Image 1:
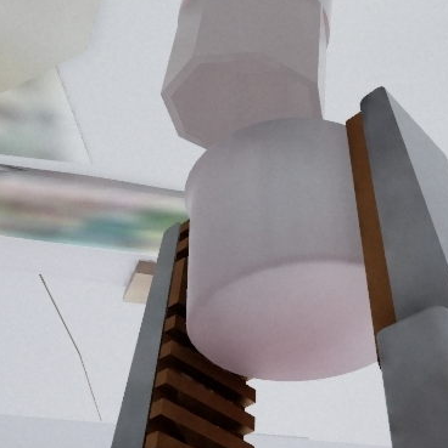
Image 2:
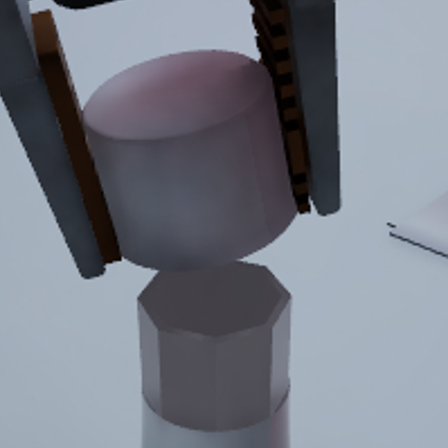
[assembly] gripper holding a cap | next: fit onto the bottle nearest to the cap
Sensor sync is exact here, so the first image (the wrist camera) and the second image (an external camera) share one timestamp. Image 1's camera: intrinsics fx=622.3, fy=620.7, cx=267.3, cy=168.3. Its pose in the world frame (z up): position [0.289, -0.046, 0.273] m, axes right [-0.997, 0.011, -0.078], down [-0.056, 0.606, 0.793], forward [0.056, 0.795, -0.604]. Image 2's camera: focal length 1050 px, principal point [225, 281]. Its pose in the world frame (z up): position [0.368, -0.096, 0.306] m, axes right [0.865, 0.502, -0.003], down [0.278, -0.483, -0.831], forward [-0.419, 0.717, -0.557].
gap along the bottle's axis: 8 mm
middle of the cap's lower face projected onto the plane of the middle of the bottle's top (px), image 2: [204, 256]
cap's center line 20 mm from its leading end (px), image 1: [303, 313]
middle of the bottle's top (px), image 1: [243, 111]
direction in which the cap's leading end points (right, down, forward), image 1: [-0.06, -0.71, 0.70]
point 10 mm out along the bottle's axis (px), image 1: [235, 165]
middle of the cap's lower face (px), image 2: [203, 213]
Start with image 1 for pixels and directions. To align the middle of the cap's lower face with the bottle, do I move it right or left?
left
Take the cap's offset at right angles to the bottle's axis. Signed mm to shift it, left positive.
8 mm
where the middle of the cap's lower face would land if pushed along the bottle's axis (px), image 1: [293, 154]
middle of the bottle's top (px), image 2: [214, 296]
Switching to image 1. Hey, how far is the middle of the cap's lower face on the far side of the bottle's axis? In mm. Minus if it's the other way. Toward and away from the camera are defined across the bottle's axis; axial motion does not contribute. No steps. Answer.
9
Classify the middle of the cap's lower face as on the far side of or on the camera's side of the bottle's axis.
far side
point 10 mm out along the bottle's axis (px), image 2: [214, 243]
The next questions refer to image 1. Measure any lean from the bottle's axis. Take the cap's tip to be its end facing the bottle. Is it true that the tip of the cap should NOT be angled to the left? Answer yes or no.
yes
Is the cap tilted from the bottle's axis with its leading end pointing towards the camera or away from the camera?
away
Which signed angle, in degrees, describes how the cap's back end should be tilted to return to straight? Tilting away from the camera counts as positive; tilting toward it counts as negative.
+8°
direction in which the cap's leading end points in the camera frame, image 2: [0.19, 0.79, 0.58]
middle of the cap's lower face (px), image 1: [290, 197]
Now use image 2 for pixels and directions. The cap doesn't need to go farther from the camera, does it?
No, it doesn't.
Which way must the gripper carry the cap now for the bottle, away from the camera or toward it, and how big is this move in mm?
Toward the camera, 12 mm.
